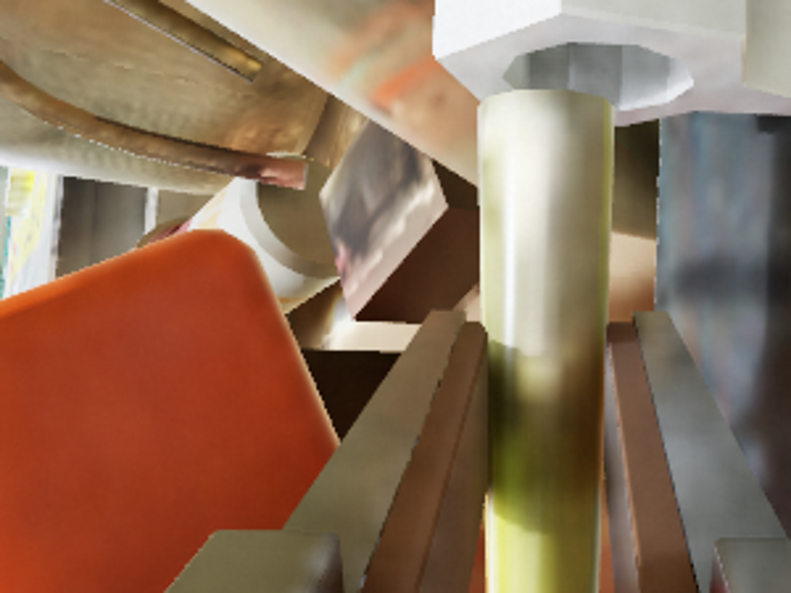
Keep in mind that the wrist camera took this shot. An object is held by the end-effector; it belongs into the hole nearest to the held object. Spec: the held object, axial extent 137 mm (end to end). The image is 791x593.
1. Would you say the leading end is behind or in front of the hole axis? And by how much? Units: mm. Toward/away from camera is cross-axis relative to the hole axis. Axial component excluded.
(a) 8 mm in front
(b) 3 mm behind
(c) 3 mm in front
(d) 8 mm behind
b
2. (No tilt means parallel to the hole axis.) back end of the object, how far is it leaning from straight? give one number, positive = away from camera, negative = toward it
+4°
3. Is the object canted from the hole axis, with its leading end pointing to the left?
yes
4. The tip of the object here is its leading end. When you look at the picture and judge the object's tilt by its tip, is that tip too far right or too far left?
The tip is too far left.
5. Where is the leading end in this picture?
[546, 107]
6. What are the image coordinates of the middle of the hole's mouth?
[597, 80]
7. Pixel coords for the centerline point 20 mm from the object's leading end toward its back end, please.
[544, 298]
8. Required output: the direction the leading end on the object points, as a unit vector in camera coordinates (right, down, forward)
[0.01, -1.00, 0.03]
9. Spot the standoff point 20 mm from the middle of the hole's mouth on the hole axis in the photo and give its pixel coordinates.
[590, 276]
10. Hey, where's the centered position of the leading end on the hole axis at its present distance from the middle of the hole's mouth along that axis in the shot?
[596, 101]
